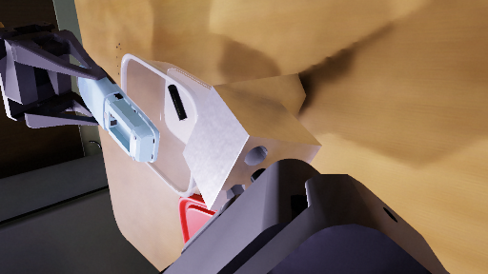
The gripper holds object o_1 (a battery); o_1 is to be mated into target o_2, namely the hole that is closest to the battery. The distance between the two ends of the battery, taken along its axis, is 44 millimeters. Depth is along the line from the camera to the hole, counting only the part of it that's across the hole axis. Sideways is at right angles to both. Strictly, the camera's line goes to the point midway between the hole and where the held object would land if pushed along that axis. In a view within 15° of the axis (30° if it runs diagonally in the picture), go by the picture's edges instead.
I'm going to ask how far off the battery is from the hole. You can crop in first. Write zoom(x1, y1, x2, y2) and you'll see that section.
zoom(190, 120, 290, 220)
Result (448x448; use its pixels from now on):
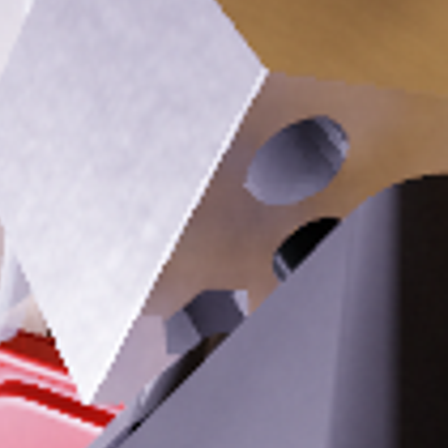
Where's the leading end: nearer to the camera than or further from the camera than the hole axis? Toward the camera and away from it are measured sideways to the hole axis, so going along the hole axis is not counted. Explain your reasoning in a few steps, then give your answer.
Leading end at [303, 237], hole at [298, 162]
Gap along the axis ≈ 4.3 mm
Pushed straight in, it lands at [286, 213]
Its miss has a component of 34.6 px further from the camera
Scale that way ≈ 5.35 px/mm
Offset = 34.6 / 5.35 = 6.5 mm
=> further
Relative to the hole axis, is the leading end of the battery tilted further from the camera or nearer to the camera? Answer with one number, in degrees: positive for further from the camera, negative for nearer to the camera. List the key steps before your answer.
Leading end at [303, 237]
10 mm back along its center line: [347, 301]
If it were straight, that would be at [343, 297]
The difference has a component of 5.9 px further from the camera
At about 5.03 px/mm, that's 5.9 / 5.03 = 1.2 mm
Its rear end leans asin(1.2 / 10) = 7° that way, so its leading end points nearer to the camera
=> -7
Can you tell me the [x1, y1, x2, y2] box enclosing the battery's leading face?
[265, 207, 339, 267]
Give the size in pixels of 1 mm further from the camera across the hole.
5.5
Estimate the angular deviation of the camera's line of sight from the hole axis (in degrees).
51
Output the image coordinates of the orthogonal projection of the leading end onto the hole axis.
[315, 187]
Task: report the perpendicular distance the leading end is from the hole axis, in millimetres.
7.9
